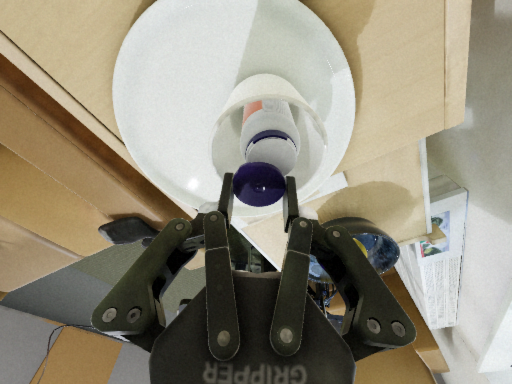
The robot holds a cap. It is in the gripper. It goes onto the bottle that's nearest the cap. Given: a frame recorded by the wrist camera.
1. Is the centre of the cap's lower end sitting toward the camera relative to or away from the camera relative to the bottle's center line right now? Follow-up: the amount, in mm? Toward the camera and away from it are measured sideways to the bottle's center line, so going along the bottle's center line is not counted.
away, 11.1 mm
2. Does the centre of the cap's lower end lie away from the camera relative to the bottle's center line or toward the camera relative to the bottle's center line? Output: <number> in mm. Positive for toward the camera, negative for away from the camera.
-11.1
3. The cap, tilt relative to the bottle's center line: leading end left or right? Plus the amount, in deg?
right, 2°
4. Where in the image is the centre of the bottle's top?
(271,161)
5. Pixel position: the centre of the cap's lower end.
(258,183)
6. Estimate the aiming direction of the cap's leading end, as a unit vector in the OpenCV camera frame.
[0.03, -0.65, 0.76]
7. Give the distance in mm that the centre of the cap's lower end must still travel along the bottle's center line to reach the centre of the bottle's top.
11.6 mm
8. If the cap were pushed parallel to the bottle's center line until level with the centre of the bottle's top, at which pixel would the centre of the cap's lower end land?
(258,174)
